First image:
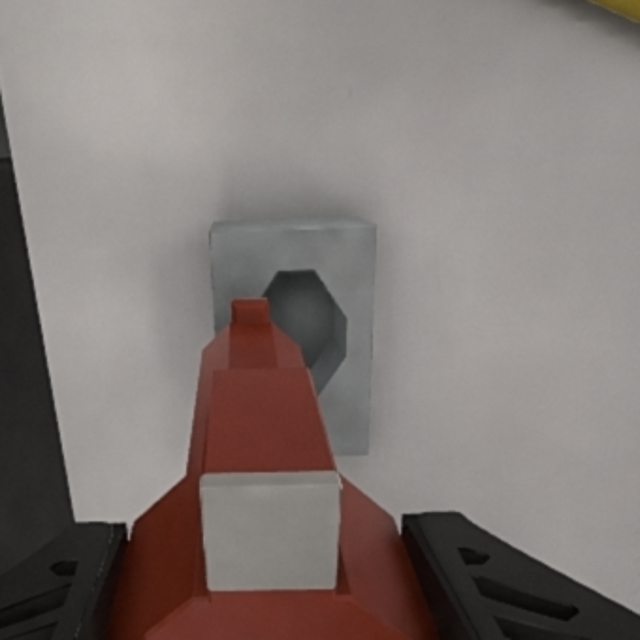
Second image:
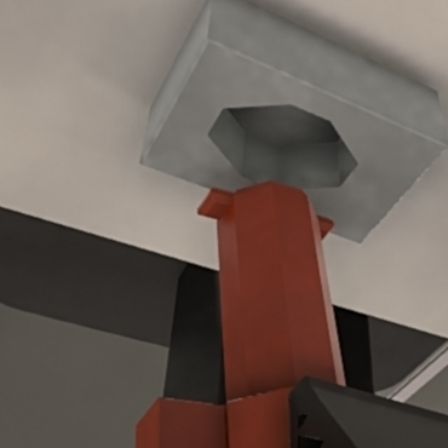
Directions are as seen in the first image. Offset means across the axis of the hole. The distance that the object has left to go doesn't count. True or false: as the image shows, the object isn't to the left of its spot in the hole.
False
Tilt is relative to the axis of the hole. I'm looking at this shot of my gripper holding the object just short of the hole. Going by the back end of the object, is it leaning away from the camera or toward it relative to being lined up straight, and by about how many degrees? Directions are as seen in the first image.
Away from the camera, 7°
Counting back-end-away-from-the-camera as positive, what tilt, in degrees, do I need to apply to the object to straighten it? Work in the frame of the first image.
-7 degrees
